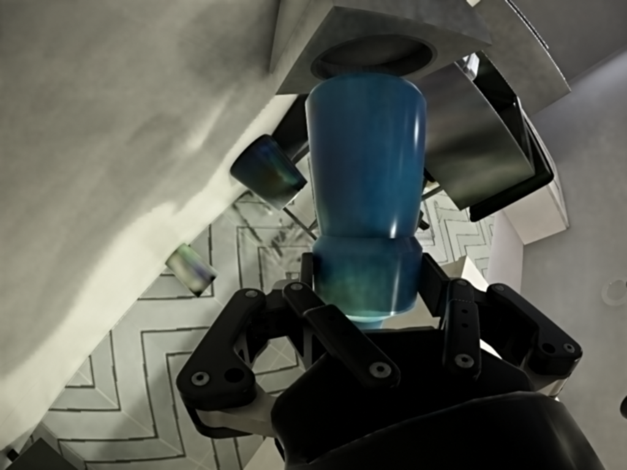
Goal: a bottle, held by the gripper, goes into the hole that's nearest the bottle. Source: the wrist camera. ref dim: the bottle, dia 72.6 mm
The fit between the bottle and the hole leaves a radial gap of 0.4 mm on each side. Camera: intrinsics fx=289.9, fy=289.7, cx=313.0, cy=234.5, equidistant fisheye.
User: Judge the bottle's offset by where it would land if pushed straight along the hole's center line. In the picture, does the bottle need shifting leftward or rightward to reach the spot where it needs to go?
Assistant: It needs shifting rightward.
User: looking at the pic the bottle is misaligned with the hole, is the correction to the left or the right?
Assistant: to the right
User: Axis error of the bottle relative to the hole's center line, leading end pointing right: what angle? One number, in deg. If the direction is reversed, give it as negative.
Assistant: +6
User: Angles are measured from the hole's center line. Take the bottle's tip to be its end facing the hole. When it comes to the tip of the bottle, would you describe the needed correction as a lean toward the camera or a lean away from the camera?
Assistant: Toward
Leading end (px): (365, 97)
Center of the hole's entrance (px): (374, 63)
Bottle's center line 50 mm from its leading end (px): (367, 177)
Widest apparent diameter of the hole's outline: 118 px
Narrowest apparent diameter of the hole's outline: 43 px
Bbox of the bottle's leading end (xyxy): [309, 72, 421, 115]
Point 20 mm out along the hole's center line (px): (380, 92)
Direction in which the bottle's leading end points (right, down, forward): [0.00, -1.00, -0.07]
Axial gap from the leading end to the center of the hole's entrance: 21.9 mm
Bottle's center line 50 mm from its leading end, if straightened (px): (377, 177)
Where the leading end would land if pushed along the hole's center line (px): (359, 65)
